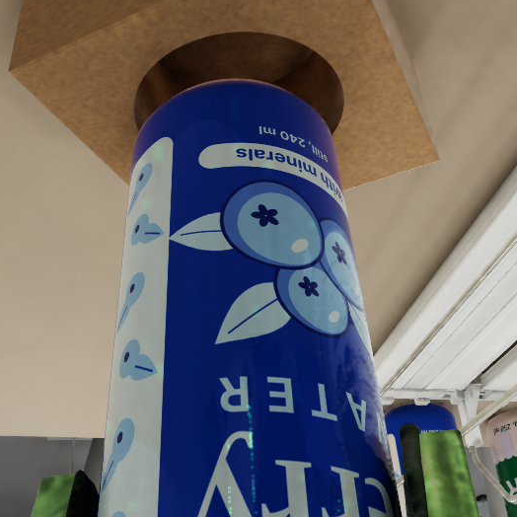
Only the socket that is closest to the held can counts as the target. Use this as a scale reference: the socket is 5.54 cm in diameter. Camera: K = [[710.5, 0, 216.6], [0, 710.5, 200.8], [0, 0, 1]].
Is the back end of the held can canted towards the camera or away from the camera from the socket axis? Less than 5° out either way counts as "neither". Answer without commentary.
Towards
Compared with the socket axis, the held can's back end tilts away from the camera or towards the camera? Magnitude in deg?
Towards, 6°
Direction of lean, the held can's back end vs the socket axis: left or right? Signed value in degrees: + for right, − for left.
-1
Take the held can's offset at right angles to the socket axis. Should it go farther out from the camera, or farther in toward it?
Farther in toward the camera, 4.0 mm.
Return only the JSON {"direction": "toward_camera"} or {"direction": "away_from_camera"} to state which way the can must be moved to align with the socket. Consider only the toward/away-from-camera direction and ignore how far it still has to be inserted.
{"direction": "toward_camera"}
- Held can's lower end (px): (233, 147)
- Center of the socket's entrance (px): (238, 113)
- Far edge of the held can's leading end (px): (236, 207)
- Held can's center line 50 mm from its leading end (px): (239, 307)
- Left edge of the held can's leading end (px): (143, 152)
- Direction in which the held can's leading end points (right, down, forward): [-0.01, -0.74, 0.67]
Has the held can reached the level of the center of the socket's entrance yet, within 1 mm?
No
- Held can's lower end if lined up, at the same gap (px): (240, 137)
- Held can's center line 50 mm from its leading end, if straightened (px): (242, 320)
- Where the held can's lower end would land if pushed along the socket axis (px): (231, 124)
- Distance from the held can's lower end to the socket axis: 4.5 mm
